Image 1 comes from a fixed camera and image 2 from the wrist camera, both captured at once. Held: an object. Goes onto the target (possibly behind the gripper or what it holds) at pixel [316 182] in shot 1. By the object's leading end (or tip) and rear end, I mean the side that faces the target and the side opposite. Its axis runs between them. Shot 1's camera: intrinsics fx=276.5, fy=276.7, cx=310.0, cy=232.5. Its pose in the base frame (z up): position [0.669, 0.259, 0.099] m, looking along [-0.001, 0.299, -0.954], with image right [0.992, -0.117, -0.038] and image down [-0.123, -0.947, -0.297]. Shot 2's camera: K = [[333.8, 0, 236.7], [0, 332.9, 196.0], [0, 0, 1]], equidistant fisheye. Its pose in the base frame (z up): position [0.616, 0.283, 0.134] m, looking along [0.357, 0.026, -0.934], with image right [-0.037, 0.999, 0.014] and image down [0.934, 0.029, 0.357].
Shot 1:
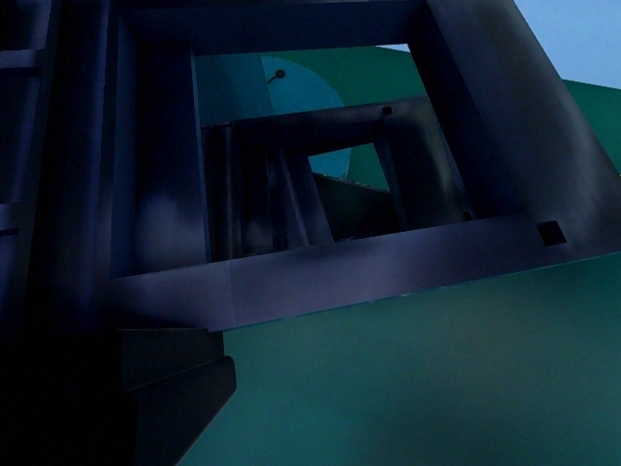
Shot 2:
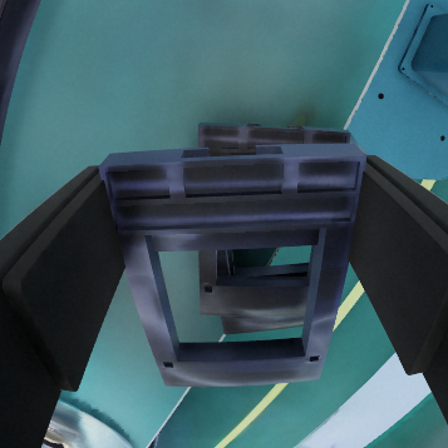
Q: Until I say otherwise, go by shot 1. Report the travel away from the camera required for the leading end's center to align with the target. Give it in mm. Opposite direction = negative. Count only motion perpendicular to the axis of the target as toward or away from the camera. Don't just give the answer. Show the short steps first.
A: Shot 1: leading end at (303, 140), target at (316, 182)
Shot 2: leading end at (238, 288), target at (268, 235)
Let g be the gap along the axis, d the offset away from shot 1's camera, and s the offset to the right in shot 1
s ≈ -2.2 mm
In shot 1 it looks 6.5 mm out along the axis: 0.46 g + 0.89 d + 0.03 s = 6.5
In shot 2 it looks -10.9 mm across the axis (right is positive): 0.95 d - 0.32 s = -10.9
Solving: g = 37.9 mm, d = -12.2 mm
So: 12.2
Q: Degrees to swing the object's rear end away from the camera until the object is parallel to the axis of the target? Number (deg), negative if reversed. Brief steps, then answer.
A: If it were straight, the object would be seen about 36° from end-on
It's seen about 38° from end-on
Its rear end leans 38 - 36 = 2° away from the camera, so its leading end points toward the camera
So: -2
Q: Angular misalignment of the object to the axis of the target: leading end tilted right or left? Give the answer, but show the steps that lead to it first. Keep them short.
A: Leading end at (303, 140)
10 mm back along its center line: (308, 89)
If it were straight, that would be at (298, 91)
The difference has a component of 10.2 px right
At about 8.06 px/mm, that's 10.2 / 8.06 = 1.3 mm
Its rear end leans asin(1.3 / 10) = 7° that way, so its leading end points left
So: Left
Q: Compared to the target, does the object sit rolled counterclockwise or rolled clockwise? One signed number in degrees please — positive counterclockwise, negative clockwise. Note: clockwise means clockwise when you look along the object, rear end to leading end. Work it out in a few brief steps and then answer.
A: Across its leading end, its midline runs from (18, 170) to (523, 117)
Matched to the target, that would run from (22, 152) to (529, 130)
So it's rolled about 4° counterclockwise
So: 4
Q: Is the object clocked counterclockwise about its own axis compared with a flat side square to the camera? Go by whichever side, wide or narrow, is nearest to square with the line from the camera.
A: Yes
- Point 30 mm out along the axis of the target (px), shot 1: (314, 110)
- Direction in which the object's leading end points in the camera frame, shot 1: [-0.09, 0.33, 0.94]
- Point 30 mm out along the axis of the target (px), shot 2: (278, 282)
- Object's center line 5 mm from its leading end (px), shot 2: (238, 302)
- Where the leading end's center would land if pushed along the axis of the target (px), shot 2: (236, 227)
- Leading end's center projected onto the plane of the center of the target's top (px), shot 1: (311, 220)
